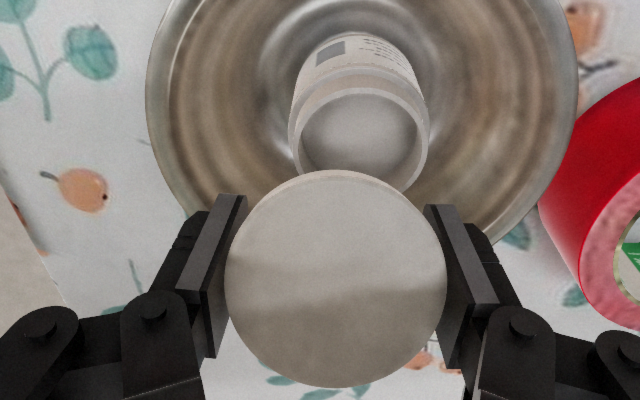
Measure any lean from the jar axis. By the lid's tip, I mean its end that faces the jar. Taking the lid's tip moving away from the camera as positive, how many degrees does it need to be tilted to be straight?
-24.3°
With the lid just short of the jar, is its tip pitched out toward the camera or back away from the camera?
Back away from the camera
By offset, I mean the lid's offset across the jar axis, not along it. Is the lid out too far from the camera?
Yes
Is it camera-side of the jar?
No.
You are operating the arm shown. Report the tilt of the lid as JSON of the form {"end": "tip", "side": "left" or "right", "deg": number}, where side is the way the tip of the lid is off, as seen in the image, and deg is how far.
{"end": "tip", "side": "left", "deg": 3.0}
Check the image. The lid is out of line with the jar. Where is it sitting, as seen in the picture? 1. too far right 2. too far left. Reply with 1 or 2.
2
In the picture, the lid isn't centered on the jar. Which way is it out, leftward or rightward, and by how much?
Leftward, 8.1 mm
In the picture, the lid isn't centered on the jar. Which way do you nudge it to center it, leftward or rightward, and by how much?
Rightward, 8.1 mm
